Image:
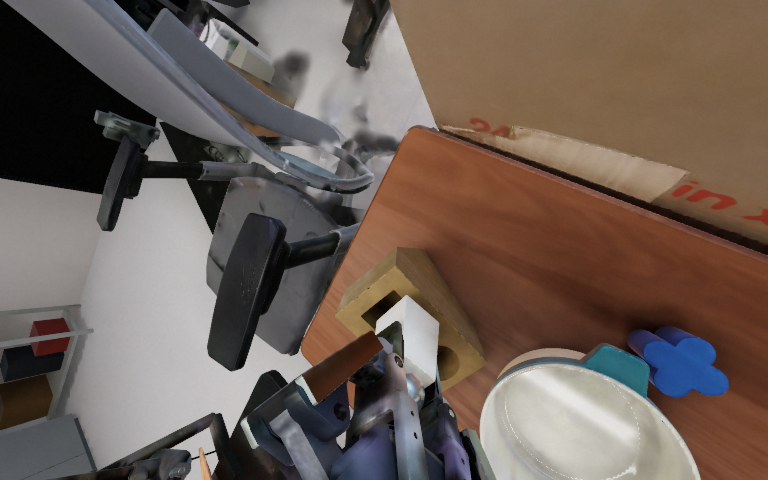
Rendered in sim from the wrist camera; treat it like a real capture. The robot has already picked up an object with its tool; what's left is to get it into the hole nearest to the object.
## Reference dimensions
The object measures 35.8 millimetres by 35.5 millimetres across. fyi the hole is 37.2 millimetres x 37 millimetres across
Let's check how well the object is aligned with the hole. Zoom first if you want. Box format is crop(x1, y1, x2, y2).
crop(320, 220, 490, 390)
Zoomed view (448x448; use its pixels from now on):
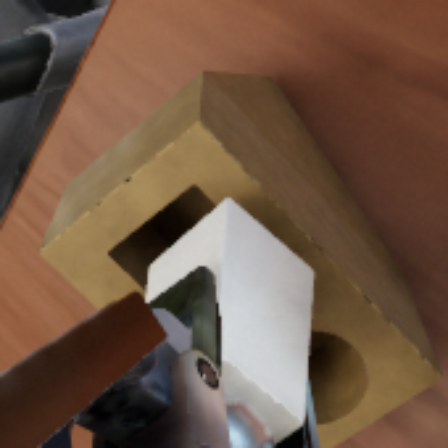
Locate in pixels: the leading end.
(230, 267)
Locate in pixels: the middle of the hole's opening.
(190, 259)
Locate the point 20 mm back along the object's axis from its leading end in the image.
(227, 311)
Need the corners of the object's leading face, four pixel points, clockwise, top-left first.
(148, 265), (228, 194), (316, 270), (232, 335)
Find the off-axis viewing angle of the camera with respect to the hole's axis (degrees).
33 degrees
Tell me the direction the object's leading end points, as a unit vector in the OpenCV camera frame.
[0.13, -0.34, 0.93]
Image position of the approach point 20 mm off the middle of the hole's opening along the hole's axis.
(187, 298)
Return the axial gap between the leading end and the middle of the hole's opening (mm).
6 mm
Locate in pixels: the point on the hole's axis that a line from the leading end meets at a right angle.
(189, 269)
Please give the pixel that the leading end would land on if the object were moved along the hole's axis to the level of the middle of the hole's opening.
(230, 257)
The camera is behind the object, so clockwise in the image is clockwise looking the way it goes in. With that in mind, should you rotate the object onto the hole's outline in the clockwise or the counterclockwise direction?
Rotate it in the clockwise direction.
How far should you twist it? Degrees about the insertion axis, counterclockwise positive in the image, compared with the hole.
-5
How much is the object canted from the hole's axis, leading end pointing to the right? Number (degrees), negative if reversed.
3
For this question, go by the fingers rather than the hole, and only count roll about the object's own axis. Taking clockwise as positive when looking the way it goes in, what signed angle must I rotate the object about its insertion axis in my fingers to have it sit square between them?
5°
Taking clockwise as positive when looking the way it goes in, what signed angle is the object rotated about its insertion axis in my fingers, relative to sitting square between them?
-5°
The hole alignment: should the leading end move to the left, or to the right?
left
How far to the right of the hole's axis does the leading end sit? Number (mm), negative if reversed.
12
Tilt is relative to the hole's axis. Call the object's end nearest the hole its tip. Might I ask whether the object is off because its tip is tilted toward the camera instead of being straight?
Yes
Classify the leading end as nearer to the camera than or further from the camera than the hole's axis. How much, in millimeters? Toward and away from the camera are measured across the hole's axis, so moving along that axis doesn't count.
nearer, 1 mm
